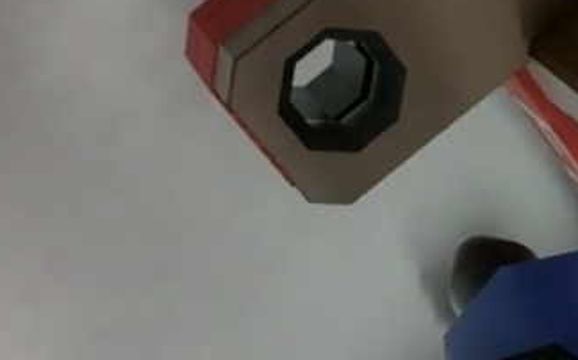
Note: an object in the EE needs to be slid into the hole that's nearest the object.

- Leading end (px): x=477, y=258
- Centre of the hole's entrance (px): x=342, y=91
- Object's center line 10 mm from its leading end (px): x=518, y=313
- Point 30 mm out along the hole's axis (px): x=452, y=215
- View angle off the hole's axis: 25°
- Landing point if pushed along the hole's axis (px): x=389, y=158
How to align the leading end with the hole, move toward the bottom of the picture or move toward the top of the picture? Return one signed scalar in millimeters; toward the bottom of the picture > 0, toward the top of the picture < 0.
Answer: -7.3
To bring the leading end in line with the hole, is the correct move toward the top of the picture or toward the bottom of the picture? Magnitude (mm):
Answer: 7.3 mm up
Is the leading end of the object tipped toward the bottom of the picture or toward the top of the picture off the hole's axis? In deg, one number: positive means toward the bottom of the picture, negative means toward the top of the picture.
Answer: -2
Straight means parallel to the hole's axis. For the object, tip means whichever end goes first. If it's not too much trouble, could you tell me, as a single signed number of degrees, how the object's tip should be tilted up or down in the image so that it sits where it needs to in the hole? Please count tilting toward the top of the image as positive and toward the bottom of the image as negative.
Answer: -2°
